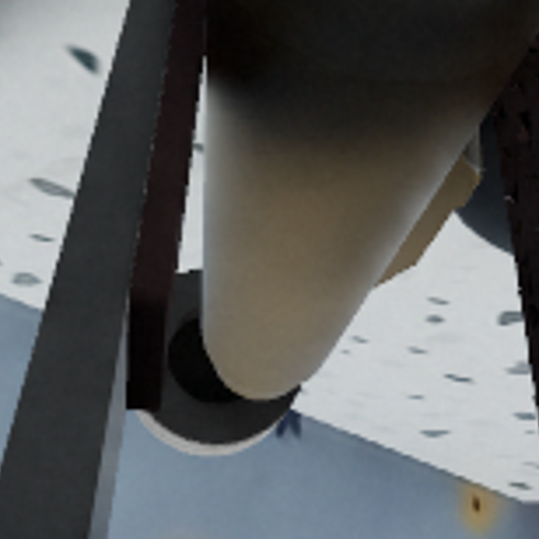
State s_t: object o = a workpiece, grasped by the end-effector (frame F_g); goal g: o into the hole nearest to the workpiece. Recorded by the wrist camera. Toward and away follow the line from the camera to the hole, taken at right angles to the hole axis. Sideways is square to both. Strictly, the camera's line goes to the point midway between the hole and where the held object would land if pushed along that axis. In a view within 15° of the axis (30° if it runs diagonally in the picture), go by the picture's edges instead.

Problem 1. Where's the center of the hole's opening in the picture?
(218, 351)
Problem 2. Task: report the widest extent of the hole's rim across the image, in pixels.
101 px
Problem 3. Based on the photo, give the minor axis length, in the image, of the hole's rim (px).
101 px
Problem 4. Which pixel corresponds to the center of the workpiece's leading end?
(260, 352)
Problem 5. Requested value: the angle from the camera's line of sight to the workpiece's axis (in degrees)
16°
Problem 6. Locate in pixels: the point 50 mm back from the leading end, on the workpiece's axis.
(282, 281)
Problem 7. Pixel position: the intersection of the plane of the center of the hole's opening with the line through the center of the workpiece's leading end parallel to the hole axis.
(253, 364)
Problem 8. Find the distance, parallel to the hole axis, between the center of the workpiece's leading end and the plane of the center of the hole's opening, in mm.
Can't tell exactly at this size: probably 0 to 25 mm. A closer look would help.
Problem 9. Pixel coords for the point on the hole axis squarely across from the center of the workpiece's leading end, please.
(223, 339)
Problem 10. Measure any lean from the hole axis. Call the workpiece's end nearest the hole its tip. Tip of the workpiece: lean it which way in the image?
Left
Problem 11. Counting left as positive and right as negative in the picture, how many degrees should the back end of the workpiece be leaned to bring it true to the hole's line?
-3°
